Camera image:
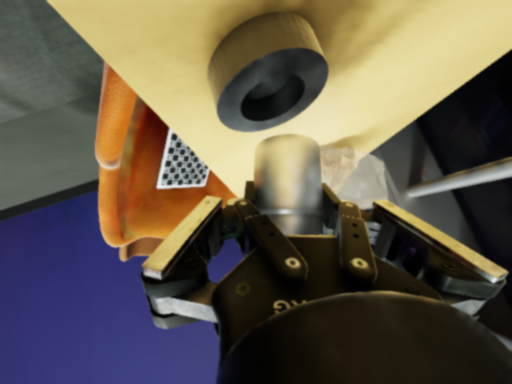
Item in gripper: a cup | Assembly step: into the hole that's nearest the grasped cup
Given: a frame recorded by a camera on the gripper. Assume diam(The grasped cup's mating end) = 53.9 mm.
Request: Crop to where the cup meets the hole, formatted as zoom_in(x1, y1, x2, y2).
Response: zoom_in(130, 40, 400, 310)
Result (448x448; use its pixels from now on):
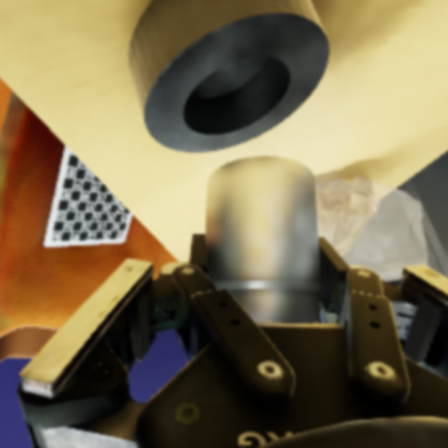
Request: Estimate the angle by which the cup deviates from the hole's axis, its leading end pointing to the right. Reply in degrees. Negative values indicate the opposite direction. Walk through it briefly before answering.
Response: Leading end at (259, 175)
50 mm back along its center line: (260, 273)
If it were straight, that would be at (293, 268)
The difference has a component of 32.6 px to the left
At about 2.11 px/mm, that's 32.6 / 2.11 = 15.5 mm
Its tail end leans asin(15.5 / 50) = 18° that way, so its leading end points to the right
=> 18
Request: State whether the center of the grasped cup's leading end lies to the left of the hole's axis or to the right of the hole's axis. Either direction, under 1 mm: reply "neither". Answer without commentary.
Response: left
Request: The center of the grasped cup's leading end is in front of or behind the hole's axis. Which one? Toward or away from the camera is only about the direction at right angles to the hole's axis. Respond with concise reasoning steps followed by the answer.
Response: Leading end at (259, 175), hole at (236, 101)
Gap along the axis ≈ 38.0 mm
Pushed straight in, it lands at (235, 110)
Its miss has a component of 8.3 px away from the viewer
Scale that way ≈ 1.08 px/mm
Offset = 8.3 / 1.08 = 7.7 mm
=> behind
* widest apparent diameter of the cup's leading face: 98 px
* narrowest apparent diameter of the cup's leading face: 37 px
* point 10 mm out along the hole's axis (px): (242, 118)
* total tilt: 18°
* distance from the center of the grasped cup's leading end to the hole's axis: 8.0 mm
